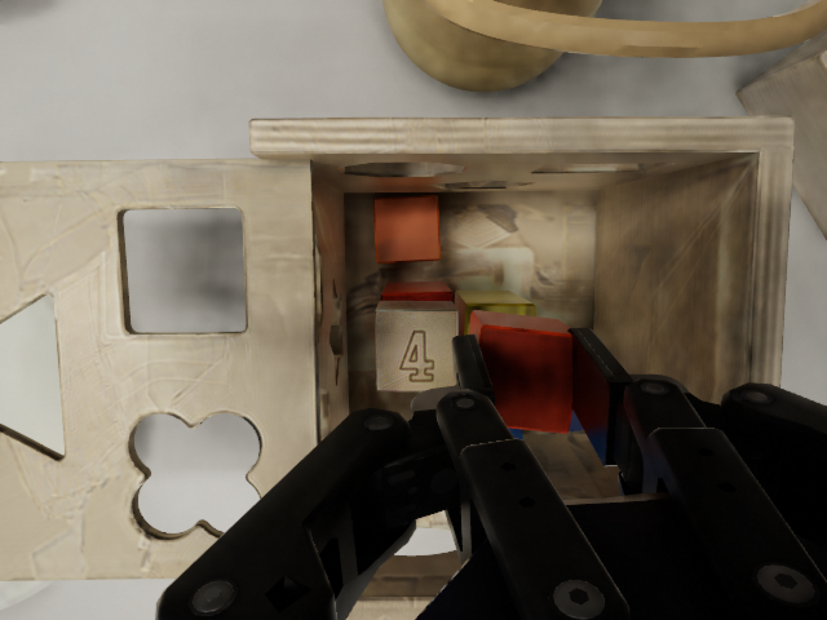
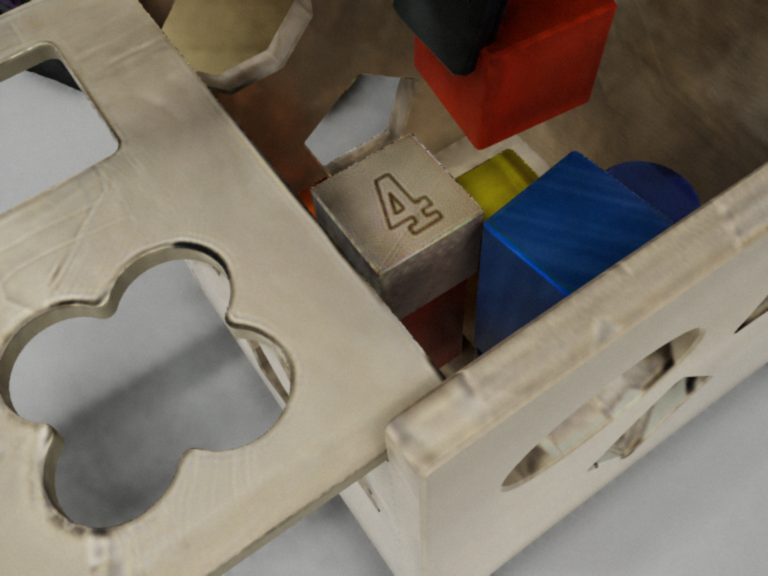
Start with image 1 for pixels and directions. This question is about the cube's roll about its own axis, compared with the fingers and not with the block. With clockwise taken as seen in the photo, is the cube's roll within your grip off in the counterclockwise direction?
No
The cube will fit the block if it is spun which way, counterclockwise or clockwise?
counterclockwise
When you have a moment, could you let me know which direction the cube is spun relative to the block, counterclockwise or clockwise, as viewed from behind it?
Clockwise
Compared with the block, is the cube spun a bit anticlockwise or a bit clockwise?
clockwise
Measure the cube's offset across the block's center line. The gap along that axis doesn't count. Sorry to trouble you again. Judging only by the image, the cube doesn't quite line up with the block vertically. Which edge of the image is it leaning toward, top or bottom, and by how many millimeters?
Top, 1.6 mm
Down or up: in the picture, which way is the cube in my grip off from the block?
up
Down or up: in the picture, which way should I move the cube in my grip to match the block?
down
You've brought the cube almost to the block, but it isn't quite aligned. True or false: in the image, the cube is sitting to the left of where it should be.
True
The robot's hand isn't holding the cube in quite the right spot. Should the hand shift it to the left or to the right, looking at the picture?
It should shift it to the right.
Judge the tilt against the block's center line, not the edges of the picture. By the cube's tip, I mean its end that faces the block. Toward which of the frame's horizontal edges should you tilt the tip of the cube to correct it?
Toward the bottom edge
